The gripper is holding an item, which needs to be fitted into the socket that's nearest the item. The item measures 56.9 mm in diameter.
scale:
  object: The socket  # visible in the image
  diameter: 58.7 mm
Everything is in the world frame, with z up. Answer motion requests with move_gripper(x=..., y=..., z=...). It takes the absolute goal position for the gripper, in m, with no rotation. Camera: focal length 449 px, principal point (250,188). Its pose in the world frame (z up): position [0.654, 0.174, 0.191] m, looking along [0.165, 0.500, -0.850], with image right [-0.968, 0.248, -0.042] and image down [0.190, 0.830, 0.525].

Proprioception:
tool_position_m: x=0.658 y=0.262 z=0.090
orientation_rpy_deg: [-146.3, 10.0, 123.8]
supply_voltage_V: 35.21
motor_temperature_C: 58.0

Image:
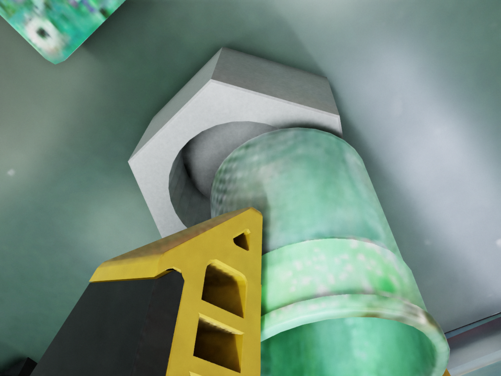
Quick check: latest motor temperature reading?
58.0 C
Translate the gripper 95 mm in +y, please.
move_gripper(x=0.658, y=0.357, z=0.090)
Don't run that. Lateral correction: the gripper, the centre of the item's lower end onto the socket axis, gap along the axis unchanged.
move_gripper(x=0.675, y=0.262, z=0.090)
